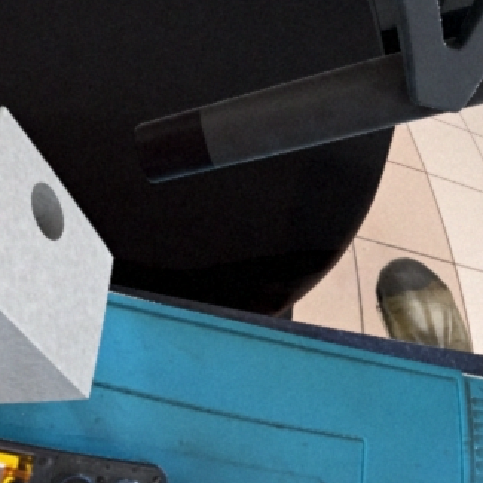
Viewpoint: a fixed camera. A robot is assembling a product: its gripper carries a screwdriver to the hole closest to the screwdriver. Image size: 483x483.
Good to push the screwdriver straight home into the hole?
Not yet. Swing the screwdriver's back end 4.3° up in the image, pivoting on its leading end. Shift the screwdriver 6.8 mm down in the image and 9.1 mm toward the camera. Then slide it straight in.
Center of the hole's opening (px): (48, 211)
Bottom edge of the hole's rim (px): (57, 240)
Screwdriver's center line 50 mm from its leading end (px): (317, 109)
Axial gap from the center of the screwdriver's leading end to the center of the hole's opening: 29.9 mm
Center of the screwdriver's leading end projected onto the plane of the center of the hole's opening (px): (54, 185)
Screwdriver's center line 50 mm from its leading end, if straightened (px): (313, 95)
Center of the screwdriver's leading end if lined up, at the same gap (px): (142, 181)
